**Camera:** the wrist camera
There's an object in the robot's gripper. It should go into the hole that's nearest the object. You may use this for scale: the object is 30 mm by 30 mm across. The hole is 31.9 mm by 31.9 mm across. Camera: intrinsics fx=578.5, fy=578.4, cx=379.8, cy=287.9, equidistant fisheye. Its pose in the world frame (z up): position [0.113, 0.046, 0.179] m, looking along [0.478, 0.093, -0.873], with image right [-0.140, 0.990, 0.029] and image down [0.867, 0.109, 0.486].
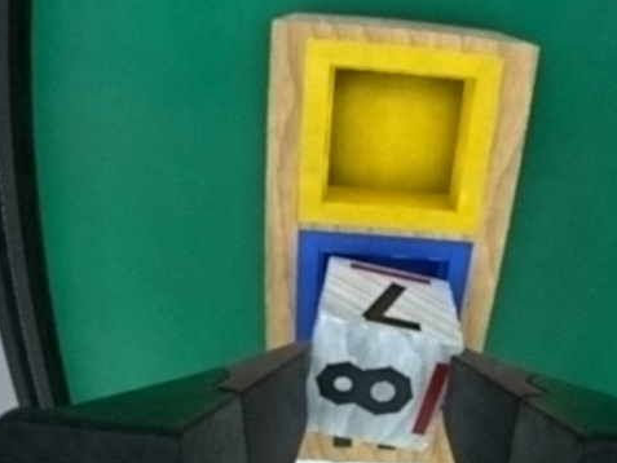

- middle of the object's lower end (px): [376, 320]
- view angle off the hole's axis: 31°

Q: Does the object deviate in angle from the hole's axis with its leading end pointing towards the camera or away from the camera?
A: away

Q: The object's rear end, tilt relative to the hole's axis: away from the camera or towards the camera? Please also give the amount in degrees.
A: towards, 3°
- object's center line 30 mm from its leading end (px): [376, 390]
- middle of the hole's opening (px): [378, 311]

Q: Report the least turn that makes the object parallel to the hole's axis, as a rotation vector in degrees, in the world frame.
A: [-2, 2, 0]

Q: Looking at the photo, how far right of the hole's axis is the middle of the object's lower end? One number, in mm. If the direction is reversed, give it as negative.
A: -0.8

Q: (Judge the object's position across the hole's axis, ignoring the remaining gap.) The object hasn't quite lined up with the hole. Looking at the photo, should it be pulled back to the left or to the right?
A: It should be pulled back to the right.
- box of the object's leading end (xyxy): [308, 255, 448, 377]

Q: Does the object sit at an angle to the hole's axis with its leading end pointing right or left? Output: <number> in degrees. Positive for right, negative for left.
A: 1

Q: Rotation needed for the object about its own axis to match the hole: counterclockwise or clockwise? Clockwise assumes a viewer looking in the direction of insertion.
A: counterclockwise

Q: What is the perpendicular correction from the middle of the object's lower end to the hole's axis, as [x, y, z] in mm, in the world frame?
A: [0.1, 0.9, 0.0]
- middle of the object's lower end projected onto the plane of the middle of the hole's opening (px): [375, 310]

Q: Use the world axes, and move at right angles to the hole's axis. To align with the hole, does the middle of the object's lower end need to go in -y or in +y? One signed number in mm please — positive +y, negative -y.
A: 0.9
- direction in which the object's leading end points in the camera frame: [-0.01, -0.45, 0.89]

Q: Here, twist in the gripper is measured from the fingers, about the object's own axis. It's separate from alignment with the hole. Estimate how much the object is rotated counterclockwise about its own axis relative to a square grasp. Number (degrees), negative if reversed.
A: -12
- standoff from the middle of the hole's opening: 4.8 mm
